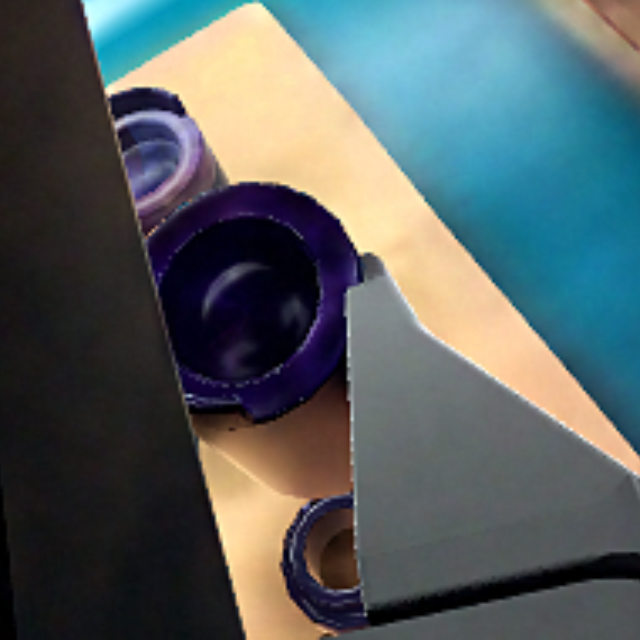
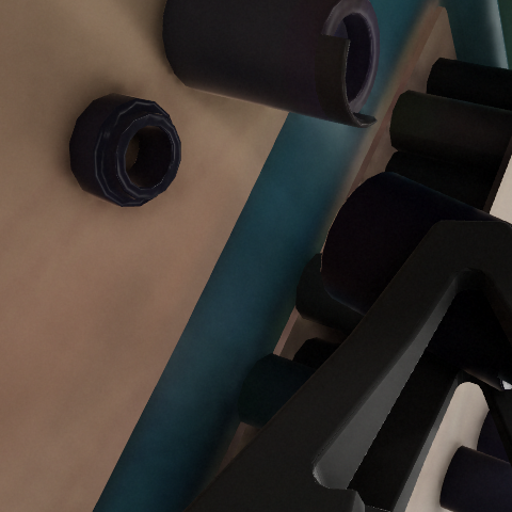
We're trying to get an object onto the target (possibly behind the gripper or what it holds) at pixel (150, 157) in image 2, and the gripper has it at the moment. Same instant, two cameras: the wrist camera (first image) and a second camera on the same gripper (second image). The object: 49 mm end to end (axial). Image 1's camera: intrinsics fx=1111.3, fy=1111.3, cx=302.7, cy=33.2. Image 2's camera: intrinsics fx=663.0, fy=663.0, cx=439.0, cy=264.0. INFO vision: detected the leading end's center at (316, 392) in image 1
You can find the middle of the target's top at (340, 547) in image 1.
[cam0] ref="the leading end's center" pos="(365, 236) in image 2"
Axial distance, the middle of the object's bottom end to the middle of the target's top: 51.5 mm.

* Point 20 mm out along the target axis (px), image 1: (310, 507)
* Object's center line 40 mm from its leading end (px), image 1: (244, 304)
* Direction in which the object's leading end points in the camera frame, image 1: [0.23, 0.53, 0.82]
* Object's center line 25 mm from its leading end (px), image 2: (461, 283)
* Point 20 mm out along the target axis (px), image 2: (223, 177)
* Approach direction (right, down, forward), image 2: [-0.92, -0.26, 0.30]
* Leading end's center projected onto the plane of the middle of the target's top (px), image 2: (177, 183)
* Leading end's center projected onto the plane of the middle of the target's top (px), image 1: (393, 514)
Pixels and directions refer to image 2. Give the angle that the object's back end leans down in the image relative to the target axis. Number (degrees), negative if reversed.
9.1
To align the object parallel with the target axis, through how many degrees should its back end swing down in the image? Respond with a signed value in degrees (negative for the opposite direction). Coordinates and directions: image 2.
-9.1
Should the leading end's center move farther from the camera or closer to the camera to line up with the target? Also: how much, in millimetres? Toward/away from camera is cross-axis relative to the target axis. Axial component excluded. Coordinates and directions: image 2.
Closer, 10.5 mm
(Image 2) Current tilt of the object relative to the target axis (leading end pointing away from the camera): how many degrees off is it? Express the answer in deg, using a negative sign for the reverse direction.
5.5
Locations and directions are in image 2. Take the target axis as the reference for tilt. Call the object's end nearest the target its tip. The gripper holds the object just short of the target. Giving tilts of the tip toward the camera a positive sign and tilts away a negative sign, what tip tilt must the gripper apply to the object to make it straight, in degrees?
+5.5°
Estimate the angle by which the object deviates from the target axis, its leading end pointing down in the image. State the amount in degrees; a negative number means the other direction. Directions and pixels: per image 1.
-10.2
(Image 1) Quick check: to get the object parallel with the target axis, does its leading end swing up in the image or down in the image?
Down
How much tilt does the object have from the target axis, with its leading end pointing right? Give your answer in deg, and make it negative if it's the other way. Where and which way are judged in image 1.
-3.0
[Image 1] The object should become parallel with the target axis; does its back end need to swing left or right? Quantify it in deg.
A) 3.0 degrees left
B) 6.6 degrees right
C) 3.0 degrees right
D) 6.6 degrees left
A
